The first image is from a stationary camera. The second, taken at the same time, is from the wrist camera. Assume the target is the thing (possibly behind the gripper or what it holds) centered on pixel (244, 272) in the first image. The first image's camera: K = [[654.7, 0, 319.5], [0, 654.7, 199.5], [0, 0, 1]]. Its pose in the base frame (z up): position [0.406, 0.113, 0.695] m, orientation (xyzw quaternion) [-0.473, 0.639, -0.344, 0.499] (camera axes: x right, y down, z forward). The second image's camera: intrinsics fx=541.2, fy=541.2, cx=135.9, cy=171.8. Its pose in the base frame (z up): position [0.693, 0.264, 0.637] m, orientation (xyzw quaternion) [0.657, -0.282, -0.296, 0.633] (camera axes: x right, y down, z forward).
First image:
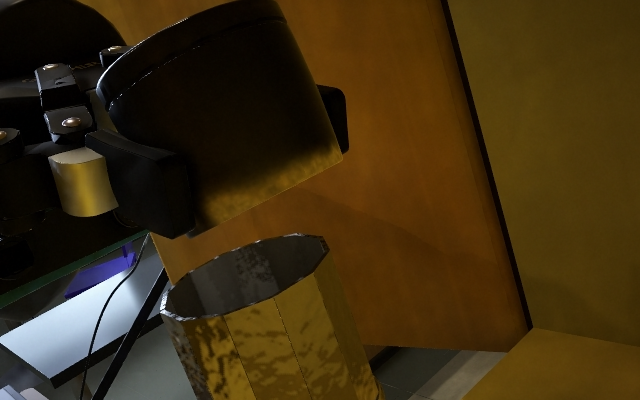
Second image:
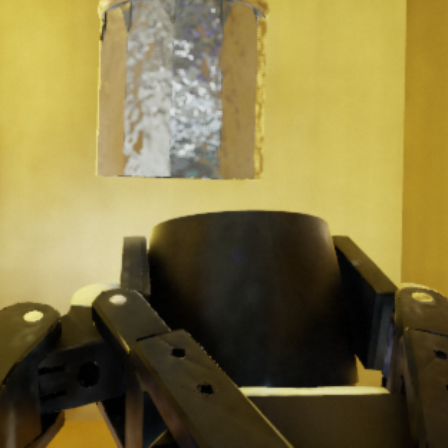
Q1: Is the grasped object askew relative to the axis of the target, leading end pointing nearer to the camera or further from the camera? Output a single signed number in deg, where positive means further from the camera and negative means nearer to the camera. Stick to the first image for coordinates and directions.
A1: -14
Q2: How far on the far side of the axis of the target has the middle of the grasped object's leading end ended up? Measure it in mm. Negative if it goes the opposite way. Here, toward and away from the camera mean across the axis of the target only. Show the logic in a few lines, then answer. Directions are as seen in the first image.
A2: The first image: leading end at (267, 200), target at (244, 272)
The second image: leading end at (237, 227), target at (176, 178)
Let g be the gap along the axis, d the offset away from the first image's camera, and s the offset to the right in the first image
s ≈ 13.3 mm
In the first image it looks 17.2 mm out along the axis: 0.95 g + 0.33 d - 0.01 s = 17.2
In the second image it looks 18.2 mm across the axis (right is positive): 0.61 d + 0.79 s = 18.2
Solving: g = 13.9 mm, d = 12.6 mm
So: 12.6
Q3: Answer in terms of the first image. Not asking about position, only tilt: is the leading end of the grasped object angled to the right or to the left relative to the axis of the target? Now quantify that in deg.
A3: right, 6°
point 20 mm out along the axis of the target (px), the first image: (219, 207)
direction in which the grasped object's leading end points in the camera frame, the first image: [0.45, 0.89, 0.04]
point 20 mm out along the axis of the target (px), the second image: (175, 244)
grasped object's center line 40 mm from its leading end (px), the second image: (245, 371)
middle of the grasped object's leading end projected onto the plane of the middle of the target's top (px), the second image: (238, 179)
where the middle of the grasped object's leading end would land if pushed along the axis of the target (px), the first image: (283, 243)
